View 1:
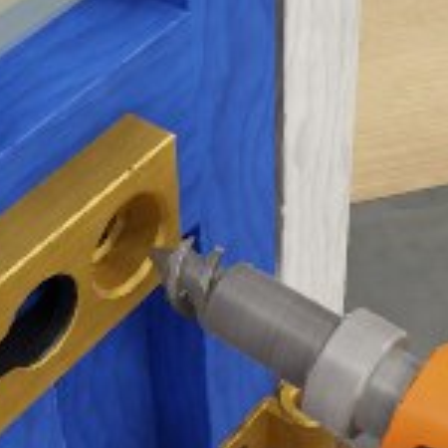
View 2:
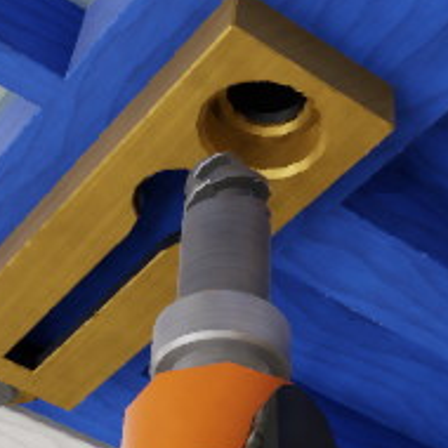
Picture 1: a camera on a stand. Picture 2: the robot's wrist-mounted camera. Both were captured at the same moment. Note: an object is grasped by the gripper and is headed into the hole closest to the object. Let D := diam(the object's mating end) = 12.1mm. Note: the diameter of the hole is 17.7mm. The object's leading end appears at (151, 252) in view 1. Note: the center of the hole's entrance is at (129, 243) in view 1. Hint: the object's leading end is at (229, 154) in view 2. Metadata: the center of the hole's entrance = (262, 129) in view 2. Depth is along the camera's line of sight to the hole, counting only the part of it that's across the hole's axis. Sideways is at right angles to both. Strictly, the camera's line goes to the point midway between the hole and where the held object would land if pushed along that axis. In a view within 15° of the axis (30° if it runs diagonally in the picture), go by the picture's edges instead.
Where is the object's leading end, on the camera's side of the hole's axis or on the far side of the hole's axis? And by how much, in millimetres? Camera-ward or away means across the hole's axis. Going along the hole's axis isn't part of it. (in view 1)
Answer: 4.3 mm to the camera's side
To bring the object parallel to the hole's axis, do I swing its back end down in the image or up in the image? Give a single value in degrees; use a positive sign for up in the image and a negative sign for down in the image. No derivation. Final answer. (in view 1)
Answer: +1.1
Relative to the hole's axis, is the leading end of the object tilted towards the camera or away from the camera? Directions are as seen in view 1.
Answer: Towards
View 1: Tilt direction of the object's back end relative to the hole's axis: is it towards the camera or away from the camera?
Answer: Away
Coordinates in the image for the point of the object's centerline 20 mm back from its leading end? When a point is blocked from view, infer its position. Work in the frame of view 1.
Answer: (261, 318)
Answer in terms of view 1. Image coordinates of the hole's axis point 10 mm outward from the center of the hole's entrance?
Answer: (178, 271)
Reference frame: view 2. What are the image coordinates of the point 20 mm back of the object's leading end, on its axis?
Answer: (225, 261)
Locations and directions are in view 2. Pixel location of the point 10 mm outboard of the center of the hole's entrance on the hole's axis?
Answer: (257, 176)
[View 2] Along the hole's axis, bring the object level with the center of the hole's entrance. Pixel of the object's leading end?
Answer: (233, 124)
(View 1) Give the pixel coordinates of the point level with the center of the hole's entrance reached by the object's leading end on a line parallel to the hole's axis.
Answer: (119, 233)
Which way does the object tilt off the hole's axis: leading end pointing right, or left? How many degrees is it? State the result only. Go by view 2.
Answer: 3.9° left
